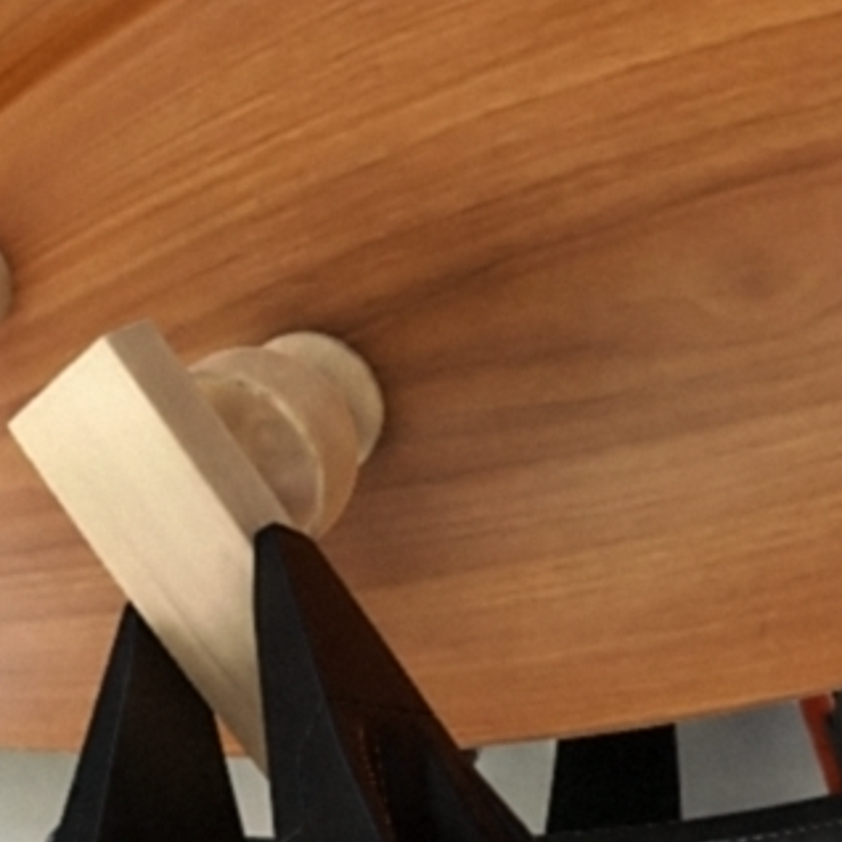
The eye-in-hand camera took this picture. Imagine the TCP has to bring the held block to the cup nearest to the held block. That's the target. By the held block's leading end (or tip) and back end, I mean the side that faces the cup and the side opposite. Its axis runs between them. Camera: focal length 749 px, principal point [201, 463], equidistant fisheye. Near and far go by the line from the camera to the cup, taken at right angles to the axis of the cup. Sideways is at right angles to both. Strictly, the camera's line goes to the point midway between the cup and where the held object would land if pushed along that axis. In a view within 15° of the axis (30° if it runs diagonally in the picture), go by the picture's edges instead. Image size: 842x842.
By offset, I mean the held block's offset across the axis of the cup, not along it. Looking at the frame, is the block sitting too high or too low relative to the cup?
Too low

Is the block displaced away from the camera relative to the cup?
No
